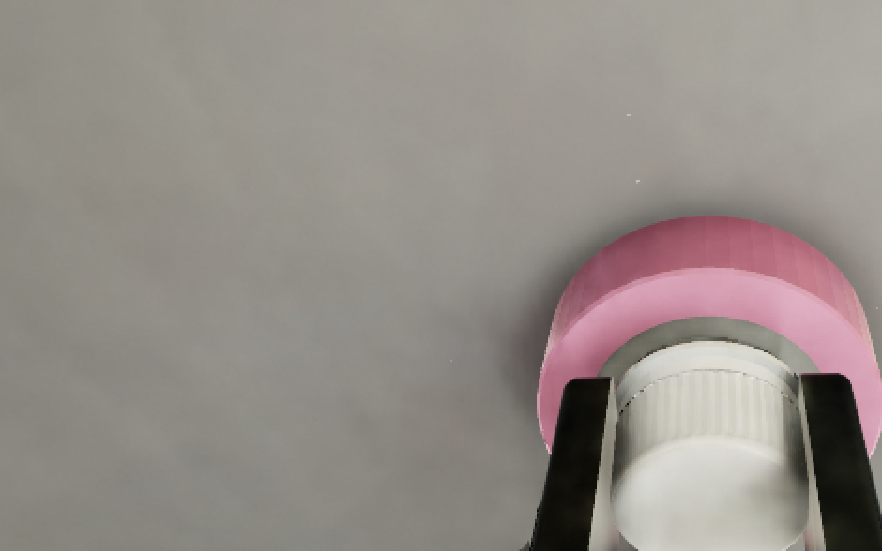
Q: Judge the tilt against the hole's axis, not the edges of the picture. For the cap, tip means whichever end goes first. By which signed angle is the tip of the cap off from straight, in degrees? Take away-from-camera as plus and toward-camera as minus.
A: -8°
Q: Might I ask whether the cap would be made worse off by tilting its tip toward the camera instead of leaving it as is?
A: Yes
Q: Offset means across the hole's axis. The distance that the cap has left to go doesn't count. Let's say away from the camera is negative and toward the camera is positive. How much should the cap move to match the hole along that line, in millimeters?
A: -9 mm
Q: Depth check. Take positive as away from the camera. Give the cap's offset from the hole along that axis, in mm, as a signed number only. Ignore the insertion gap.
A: -9
